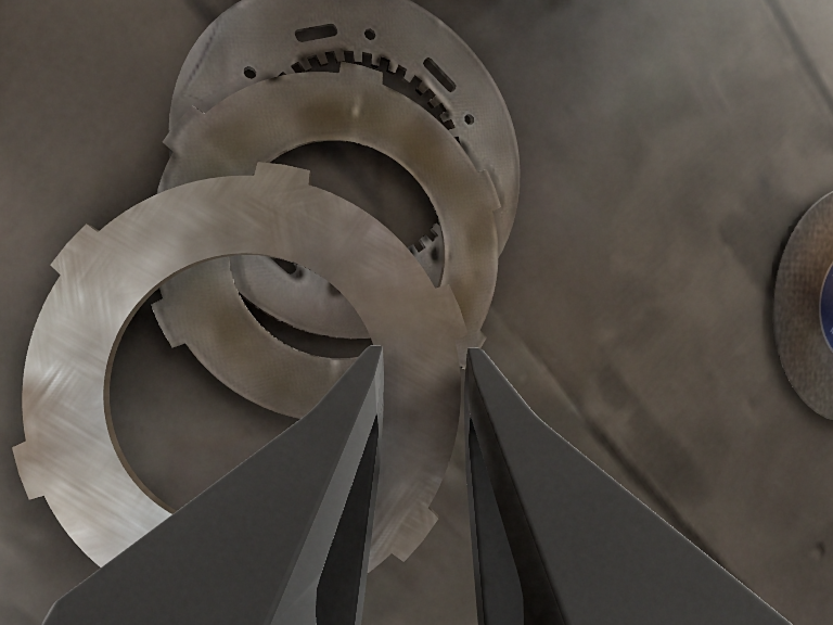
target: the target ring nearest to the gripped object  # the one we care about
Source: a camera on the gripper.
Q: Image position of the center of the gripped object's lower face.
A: (245, 389)
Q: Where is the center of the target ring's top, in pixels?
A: (342, 250)
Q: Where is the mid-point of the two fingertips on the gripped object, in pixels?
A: (424, 368)
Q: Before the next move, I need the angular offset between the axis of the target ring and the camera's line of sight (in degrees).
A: 12
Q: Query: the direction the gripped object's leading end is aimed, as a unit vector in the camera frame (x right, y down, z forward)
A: [-0.01, 0.06, 1.00]
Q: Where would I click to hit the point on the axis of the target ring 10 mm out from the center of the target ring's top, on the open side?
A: (350, 248)
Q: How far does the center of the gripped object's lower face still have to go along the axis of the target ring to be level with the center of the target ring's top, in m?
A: Can't tell exactly when looking along the axis: probably 0.0190 to 0.0350 m. A look from the side would help.
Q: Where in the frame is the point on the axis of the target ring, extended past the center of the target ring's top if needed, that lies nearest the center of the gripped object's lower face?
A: (360, 244)
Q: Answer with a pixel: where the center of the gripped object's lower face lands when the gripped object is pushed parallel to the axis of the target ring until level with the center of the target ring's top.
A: (242, 374)
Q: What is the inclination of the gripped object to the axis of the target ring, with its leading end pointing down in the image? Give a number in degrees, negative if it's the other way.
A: 6
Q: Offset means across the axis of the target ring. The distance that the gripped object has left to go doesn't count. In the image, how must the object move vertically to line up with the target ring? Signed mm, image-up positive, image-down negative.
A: +33.1 mm
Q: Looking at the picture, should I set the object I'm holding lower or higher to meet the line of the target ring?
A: higher
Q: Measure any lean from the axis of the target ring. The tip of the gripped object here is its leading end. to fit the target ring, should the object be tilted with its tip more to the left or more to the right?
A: left
